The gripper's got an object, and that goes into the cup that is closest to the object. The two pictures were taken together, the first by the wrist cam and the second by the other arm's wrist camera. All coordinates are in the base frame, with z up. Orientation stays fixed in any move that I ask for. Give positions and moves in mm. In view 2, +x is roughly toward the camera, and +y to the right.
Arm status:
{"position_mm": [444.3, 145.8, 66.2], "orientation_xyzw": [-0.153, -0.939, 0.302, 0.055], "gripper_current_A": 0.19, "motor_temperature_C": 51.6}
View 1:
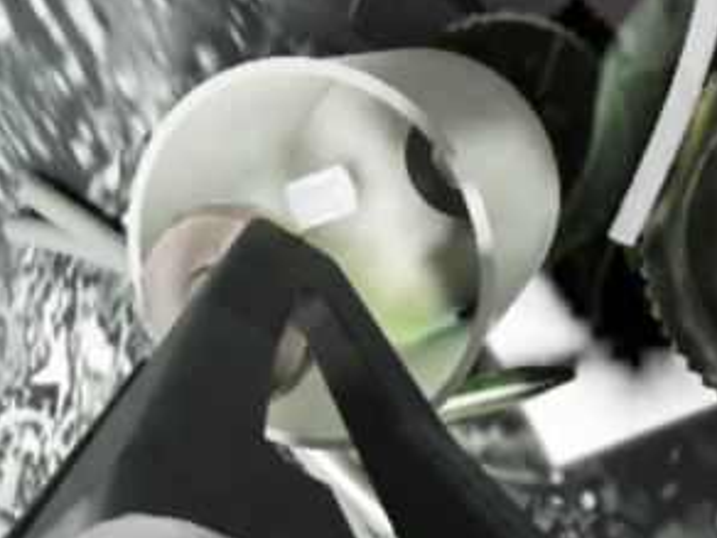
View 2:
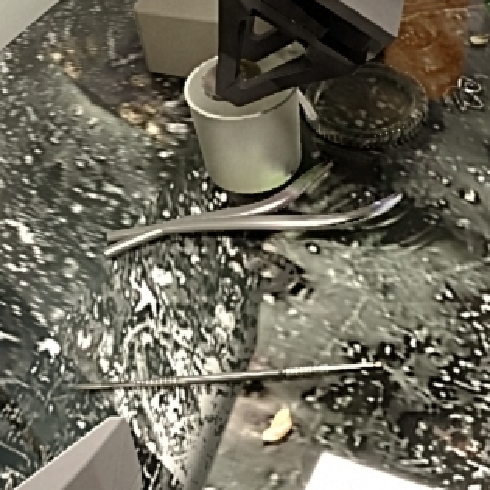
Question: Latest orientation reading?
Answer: [-0.153, -0.939, 0.302, 0.055]
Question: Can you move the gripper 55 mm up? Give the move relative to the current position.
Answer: [0.0, 0.0, 55.0]
